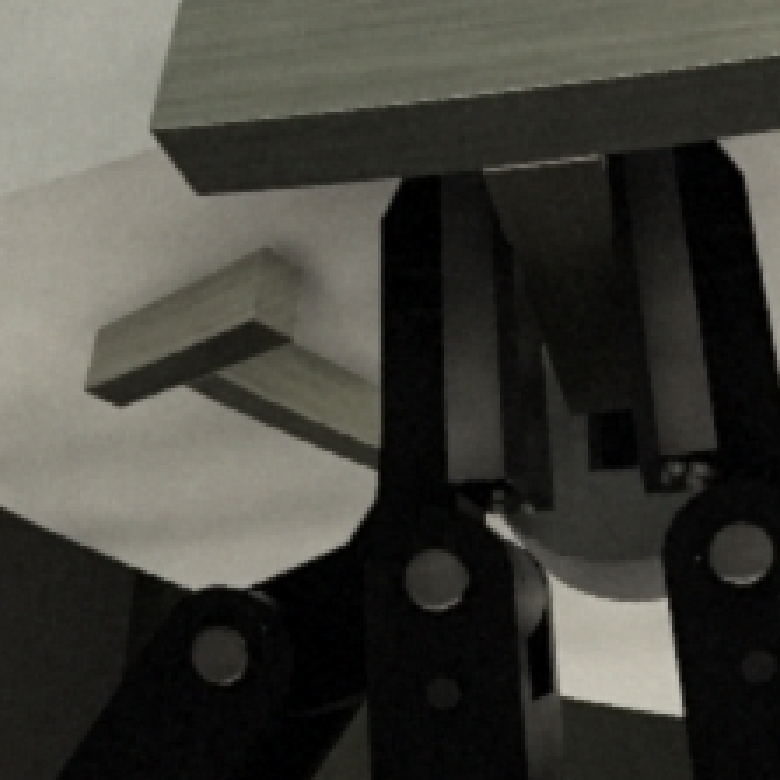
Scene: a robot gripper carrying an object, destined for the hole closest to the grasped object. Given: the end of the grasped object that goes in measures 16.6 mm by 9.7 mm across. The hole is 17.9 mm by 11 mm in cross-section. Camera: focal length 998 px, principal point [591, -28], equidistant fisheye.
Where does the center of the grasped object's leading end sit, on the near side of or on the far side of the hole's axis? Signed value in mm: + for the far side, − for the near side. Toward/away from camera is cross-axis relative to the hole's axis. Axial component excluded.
-0.6
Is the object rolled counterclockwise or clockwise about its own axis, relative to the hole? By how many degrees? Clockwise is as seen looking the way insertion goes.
Counterclockwise, 2 deg
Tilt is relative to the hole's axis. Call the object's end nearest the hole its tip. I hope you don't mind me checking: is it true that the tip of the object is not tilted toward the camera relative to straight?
Yes
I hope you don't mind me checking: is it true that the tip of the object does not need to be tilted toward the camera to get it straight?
No
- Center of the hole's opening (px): [621, 414]
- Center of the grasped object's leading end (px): [602, 356]
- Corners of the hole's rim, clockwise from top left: [583, 367], [653, 360], [662, 464], [588, 471]
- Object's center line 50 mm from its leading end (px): [551, 148]
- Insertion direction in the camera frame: [0.13, 0.74, 0.65]
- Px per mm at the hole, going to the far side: 5.8
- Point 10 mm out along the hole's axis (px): [614, 388]
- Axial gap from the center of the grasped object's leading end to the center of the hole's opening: 22.2 mm
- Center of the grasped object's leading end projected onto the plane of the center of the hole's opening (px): [620, 418]
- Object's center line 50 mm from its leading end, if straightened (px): [535, 119]
